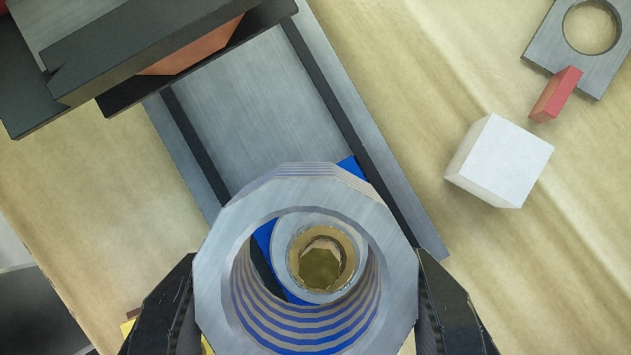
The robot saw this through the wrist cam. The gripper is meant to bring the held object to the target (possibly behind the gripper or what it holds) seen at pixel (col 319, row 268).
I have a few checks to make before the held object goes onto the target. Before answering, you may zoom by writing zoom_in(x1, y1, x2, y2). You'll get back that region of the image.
zoom_in(140, 75, 420, 355)
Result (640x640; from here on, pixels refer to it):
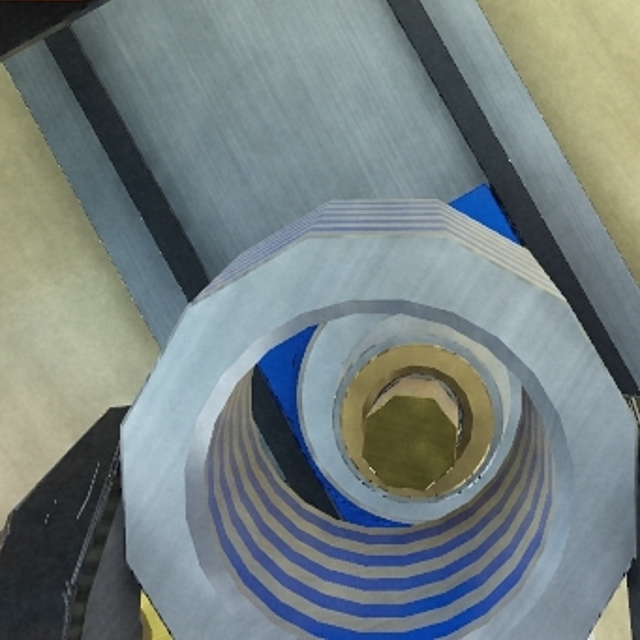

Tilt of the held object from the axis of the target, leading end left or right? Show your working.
Leading end at (386, 393)
30 mm back along its center line: (381, 454)
If it were straight, that would be at (372, 416)
The difference has a component of 9.5 px right
At about 10.16 px/mm, that's 9.5 / 10.16 = 0.9 mm
Its rear end leans asin(0.9 / 30) = 2° that way, so its leading end points left
Final answer: left

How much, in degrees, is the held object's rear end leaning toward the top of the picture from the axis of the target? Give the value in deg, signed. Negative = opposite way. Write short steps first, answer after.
Leading end at (386, 393)
30 mm back along its center line: (381, 454)
If it were straight, that would be at (372, 416)
The difference has a component of 38.2 px toward the bottom of the picture
At about 10.21 px/mm, that's 38.2 / 10.21 = 3.7 mm
Its rear end leans asin(3.7 / 30) = 7° that way, so its leading end points toward the top of the picture
Final answer: -7

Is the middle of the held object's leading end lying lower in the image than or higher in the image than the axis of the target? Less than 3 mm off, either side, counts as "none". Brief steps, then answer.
Leading end at (386, 393), target at (409, 443)
Gap along the axis ≈ 5.8 mm
Pushed straight on, it lands at (388, 390)
Its miss has a component of 53.3 px toward the top of the picture
Scale that way ≈ 8.23 px/mm
Offset = 53.3 / 8.23 = 6.5 mm
Final answer: higher
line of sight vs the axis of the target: 6°
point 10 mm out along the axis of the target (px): (407, 452)
